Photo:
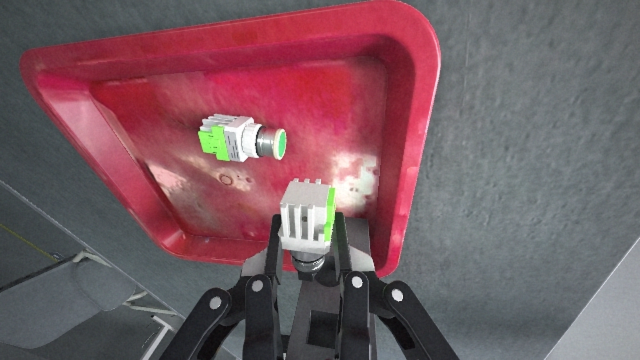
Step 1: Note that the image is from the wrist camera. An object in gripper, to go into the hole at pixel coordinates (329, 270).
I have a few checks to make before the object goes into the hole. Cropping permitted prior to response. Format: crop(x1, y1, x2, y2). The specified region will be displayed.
crop(210, 150, 420, 360)
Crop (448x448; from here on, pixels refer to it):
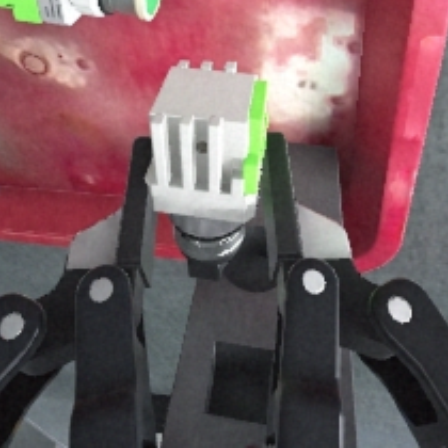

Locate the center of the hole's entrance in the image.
[254, 256]

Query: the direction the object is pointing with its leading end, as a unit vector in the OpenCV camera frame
[-0.03, 0.84, 0.54]

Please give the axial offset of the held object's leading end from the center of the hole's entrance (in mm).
16.1

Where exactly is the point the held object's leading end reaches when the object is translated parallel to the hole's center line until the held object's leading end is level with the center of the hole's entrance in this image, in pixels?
[209, 276]

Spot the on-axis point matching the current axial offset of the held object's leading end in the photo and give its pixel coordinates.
[257, 232]

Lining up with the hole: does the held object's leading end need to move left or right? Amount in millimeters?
16.9 mm right

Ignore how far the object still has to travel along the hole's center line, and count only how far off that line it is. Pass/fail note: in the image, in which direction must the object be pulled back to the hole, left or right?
Right

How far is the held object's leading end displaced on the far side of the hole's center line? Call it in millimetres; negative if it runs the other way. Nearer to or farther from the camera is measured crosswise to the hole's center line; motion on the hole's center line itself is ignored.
-9.2

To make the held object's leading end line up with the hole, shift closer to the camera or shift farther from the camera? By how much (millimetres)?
9.2 mm farther

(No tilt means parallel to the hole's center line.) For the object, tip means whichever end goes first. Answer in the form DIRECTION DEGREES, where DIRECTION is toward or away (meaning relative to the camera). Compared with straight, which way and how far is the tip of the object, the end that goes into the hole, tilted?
toward 2

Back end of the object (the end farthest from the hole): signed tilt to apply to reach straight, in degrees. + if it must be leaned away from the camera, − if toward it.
-2°

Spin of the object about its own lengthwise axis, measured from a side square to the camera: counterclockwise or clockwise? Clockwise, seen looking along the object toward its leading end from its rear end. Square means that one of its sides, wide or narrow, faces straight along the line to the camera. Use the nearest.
clockwise

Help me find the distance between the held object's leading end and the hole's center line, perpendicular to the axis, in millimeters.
19.2
